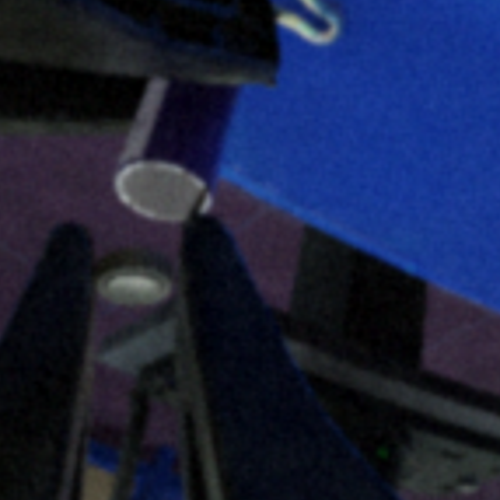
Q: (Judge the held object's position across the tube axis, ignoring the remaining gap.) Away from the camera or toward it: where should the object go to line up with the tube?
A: Away from it
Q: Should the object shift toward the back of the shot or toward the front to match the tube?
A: Toward the back
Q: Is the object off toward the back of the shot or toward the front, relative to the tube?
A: Toward the front
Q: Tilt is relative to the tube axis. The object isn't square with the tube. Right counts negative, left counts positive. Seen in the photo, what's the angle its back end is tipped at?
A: -14°
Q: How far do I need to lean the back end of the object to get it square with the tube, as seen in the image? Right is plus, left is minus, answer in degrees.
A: -14°
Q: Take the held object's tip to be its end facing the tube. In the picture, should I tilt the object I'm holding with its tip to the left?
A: No
